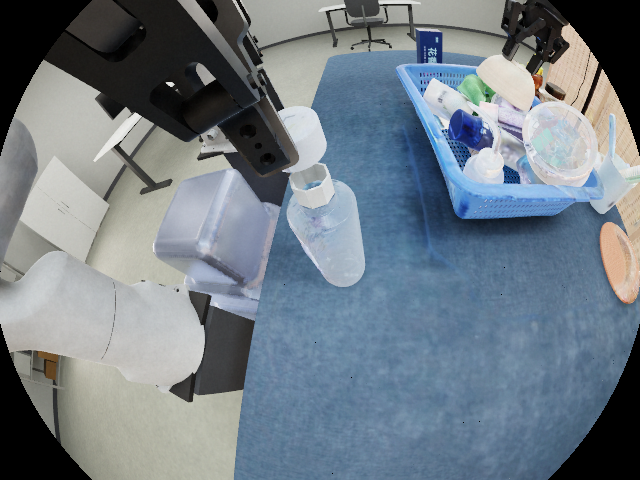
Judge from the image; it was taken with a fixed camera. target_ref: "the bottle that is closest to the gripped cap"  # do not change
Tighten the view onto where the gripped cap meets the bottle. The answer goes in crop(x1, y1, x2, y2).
crop(250, 100, 380, 230)
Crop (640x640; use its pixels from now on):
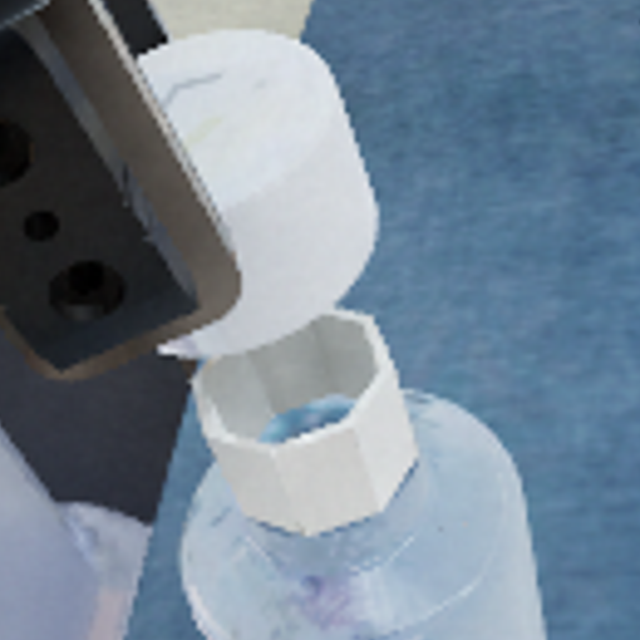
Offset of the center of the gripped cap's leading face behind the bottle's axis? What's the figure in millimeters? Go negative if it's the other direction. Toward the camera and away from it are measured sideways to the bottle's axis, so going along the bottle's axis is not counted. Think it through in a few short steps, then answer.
Lower end at (241, 252), bottle at (289, 374)
Gap along the axis ≈ 21.0 mm
Pushed straight on, it lands at (290, 372)
Its miss has a component of 0.8 px away from the viewer
Scale that way ≈ 5.15 px/mm
Offset = 0.8 / 5.15 = 0.2 mm
Answer: 0.2
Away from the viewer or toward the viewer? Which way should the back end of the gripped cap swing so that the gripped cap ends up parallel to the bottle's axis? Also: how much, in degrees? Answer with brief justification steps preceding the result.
Lower end at (241, 252)
20 mm back along its center line: (181, 128)
If it were straight, that would be at (185, 116)
The difference has a component of 9.1 px toward the viewer
At about 4.39 px/mm, that's 9.1 / 4.39 = 2.1 mm
Its back end leans asin(2.1 / 20) = 6° that way, so its lower end points away from the viewer
Answer: 6 deg away
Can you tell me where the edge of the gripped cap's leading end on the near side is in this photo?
(280, 345)
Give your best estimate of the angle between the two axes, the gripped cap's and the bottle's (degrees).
6
